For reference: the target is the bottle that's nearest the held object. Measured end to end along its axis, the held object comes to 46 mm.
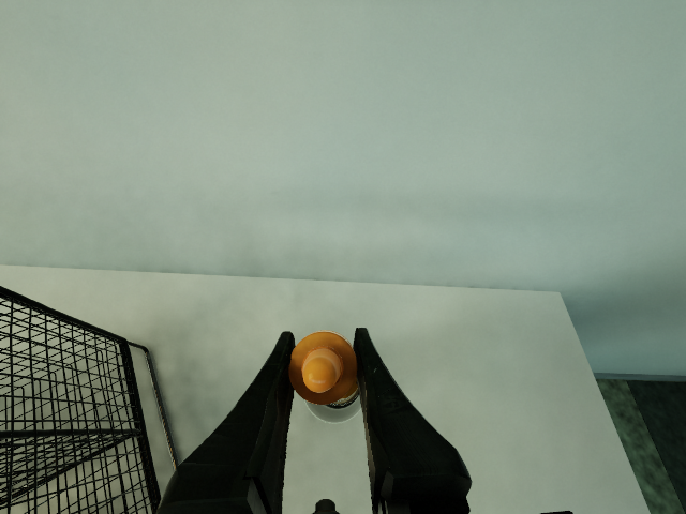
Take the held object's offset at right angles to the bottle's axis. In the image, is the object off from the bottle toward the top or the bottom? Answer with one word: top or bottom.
top
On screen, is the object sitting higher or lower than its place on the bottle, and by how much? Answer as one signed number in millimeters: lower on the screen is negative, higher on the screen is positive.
+2 mm
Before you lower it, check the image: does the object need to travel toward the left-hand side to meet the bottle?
No
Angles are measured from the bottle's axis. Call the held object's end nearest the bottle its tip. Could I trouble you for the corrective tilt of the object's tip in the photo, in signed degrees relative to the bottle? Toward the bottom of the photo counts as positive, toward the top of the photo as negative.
+14°
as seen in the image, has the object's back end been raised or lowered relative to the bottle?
it's been lowered.
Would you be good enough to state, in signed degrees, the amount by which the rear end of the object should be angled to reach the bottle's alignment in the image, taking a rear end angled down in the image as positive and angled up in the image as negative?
-14°
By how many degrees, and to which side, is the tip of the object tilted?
2° to the right
